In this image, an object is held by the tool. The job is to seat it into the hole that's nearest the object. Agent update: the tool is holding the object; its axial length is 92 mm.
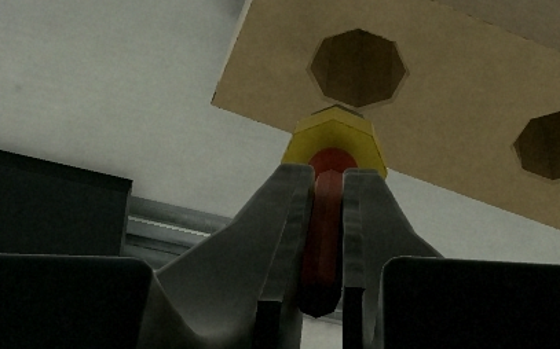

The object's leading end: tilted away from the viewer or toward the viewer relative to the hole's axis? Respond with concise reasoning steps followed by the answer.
If it were straight, the object would be seen about 39° from end-on
It's seen about 14° from end-on
Its back end leans 39 - 14 = 25° toward the viewer, so its leading end points away from the viewer
Final answer: away
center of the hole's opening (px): (357, 71)
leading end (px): (336, 138)
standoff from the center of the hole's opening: 29.1 mm
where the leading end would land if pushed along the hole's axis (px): (344, 70)
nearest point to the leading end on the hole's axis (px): (351, 139)
